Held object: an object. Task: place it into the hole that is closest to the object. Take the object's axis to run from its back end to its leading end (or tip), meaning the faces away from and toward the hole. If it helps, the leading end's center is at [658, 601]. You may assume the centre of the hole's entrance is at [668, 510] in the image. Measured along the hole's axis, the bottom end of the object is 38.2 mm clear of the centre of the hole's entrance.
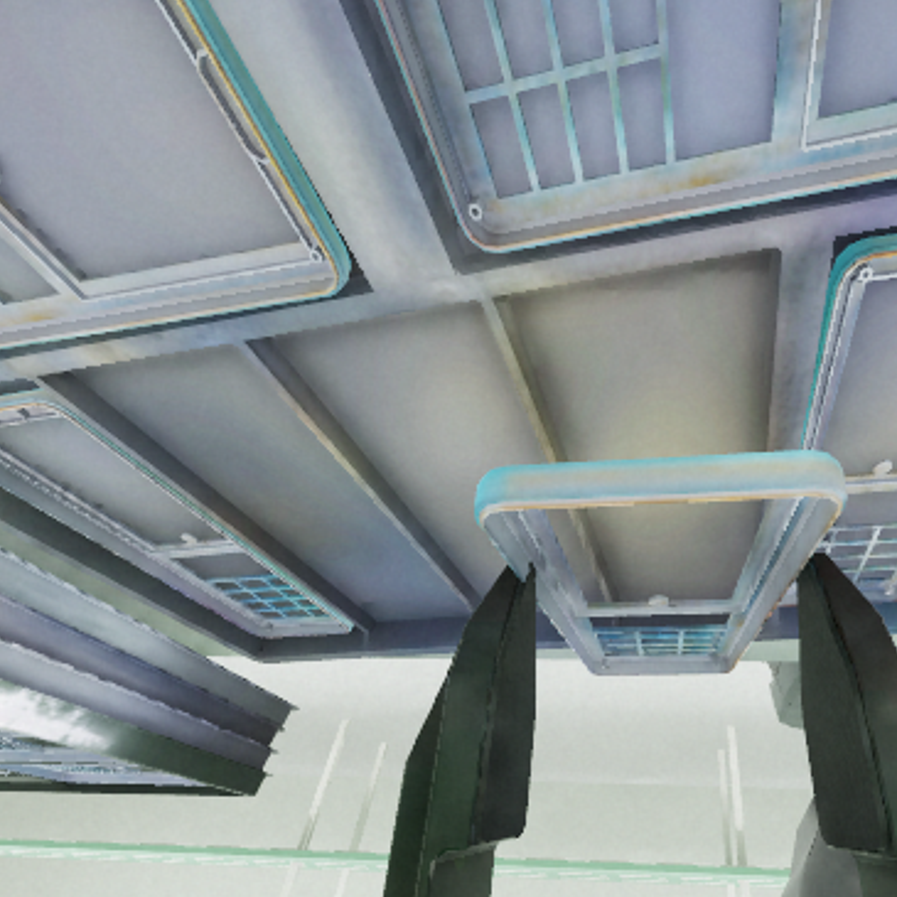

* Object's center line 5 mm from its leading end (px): [658, 618]
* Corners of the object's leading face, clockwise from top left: [469, 461], [849, 441], [729, 654], [592, 656]
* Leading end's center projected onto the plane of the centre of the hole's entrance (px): [657, 498]
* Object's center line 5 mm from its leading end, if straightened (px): [658, 617]
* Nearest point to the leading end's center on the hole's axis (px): [670, 611]
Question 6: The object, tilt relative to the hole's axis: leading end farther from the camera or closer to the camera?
Closer
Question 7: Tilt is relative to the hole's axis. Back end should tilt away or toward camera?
toward
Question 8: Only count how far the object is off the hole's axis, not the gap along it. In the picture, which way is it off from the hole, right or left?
left
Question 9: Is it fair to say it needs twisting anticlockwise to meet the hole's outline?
Yes
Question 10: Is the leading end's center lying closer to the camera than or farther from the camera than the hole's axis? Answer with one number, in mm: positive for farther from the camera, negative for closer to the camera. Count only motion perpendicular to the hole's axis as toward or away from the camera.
-5.6
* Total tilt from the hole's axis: 12.8°
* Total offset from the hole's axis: 6.5 mm
